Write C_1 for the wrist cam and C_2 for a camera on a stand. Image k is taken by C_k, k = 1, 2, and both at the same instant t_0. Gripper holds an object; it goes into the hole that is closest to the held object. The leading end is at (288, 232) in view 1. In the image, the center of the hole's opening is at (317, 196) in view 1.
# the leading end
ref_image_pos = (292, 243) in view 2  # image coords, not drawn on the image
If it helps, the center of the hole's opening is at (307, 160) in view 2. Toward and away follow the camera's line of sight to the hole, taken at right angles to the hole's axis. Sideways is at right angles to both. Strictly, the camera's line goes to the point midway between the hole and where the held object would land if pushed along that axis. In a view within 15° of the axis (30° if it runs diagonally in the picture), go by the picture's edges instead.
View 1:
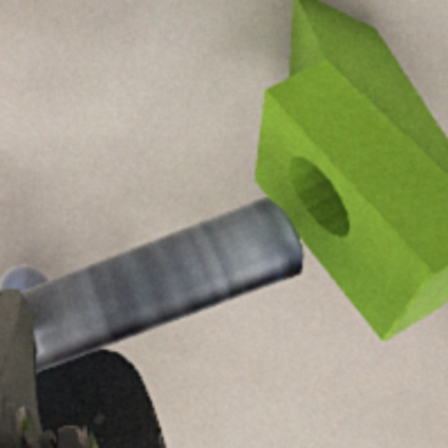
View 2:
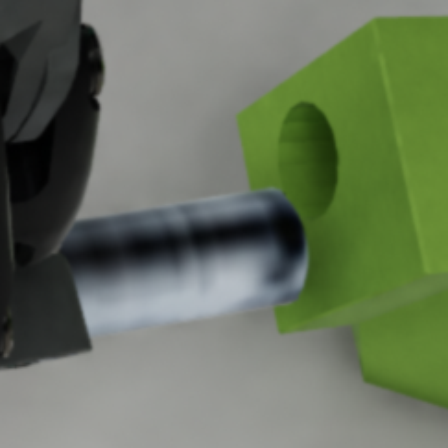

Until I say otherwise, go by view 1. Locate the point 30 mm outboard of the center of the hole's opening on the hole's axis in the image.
(201, 260)
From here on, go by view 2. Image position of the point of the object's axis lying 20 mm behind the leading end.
(177, 263)
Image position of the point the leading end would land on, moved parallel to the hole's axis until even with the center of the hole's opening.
(321, 240)
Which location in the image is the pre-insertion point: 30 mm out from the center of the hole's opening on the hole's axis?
(143, 173)
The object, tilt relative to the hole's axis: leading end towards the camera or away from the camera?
Towards
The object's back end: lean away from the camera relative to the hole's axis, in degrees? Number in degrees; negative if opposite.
+8
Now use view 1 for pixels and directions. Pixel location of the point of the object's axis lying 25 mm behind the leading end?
(191, 269)
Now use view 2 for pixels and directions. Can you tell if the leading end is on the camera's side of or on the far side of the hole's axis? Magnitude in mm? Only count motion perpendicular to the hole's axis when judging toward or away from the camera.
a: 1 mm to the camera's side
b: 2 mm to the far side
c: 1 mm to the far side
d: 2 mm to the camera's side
d
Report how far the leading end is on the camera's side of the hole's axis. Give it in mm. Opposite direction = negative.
+2
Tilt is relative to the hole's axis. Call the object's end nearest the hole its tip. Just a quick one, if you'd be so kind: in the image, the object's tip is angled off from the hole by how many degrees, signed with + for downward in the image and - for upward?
-4°
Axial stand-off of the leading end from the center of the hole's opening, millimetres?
6 mm
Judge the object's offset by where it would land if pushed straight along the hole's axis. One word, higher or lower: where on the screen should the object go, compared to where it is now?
higher
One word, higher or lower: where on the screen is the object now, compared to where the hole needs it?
lower
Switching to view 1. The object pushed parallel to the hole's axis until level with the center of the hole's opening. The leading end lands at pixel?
(308, 221)
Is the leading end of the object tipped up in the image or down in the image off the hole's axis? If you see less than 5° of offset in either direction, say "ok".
Down
